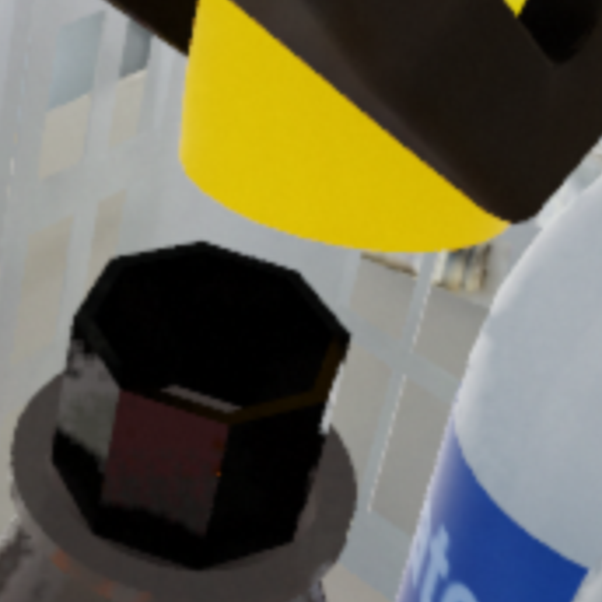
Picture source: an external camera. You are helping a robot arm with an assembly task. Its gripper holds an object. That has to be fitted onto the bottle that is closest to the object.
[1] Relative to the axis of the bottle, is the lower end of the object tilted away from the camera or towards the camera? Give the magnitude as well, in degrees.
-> 9.4° towards

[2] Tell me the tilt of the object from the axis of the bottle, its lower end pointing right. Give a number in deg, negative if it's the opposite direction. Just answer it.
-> 2.7

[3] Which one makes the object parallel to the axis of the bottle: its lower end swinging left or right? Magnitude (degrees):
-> 2.7° left

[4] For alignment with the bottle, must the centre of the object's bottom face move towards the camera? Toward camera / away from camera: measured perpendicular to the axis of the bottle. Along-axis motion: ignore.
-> yes

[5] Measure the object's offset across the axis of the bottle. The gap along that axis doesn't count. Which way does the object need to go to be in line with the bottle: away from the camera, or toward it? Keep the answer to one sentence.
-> It needs to go toward the camera.

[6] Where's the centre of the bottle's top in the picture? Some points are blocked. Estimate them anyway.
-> (214, 326)

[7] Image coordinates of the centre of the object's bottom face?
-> (347, 173)

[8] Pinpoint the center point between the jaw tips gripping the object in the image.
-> (410, 92)

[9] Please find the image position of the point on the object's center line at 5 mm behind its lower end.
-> (357, 115)

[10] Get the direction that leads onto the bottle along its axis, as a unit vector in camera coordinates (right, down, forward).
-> [-0.17, 0.89, 0.43]

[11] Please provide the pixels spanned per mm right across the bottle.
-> 12.2

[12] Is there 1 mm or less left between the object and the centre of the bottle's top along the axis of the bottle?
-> no

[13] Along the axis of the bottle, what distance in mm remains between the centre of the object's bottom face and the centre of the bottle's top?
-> 14.1 mm

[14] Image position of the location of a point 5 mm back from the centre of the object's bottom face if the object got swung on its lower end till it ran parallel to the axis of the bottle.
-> (360, 120)
